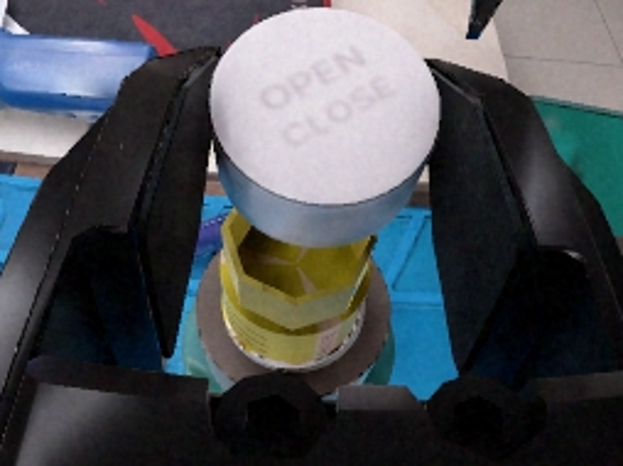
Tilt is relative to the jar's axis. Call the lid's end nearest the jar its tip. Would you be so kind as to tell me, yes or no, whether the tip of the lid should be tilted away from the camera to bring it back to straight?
No
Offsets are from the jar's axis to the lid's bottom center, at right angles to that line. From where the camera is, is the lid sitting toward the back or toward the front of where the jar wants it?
back
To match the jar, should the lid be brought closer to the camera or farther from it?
Closer
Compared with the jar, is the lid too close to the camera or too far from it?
Too far
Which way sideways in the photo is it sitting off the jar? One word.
right
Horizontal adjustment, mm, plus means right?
-2 mm
